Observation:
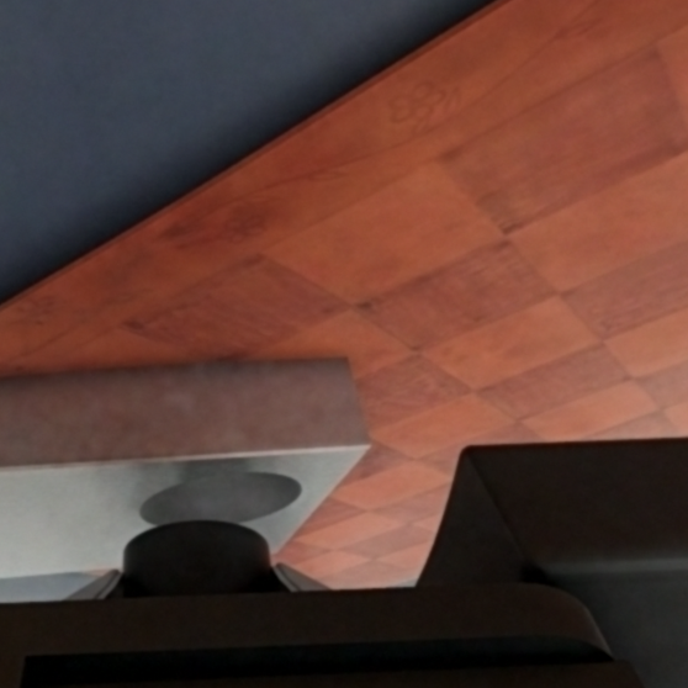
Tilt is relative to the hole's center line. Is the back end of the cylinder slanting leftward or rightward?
It slants leftward.

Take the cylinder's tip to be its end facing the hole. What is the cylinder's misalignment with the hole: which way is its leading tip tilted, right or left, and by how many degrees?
Right, 4.7 degrees

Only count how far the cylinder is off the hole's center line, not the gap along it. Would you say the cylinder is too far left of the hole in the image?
Yes

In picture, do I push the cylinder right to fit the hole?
Yes

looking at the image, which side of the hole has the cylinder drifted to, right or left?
left

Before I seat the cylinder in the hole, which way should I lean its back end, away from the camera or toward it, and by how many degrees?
Away from the camera, by 8.6 degrees.

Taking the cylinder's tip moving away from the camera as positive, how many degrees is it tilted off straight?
8.6°
